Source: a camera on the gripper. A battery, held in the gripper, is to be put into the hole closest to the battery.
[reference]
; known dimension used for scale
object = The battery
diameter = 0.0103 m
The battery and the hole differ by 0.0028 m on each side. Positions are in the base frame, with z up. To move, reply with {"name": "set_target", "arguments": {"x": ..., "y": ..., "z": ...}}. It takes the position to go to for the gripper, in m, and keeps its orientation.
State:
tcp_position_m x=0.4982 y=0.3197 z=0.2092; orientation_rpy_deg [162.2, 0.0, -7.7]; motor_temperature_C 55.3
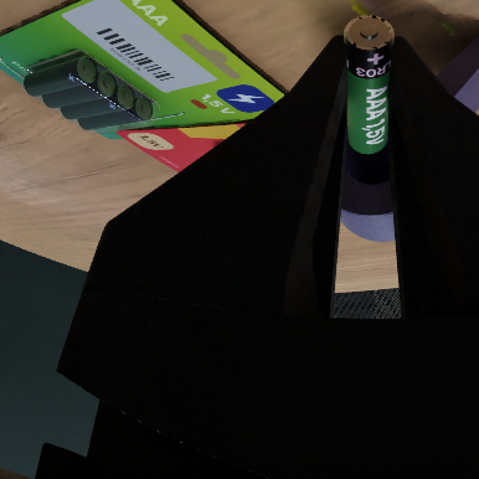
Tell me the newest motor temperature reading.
55.3 C
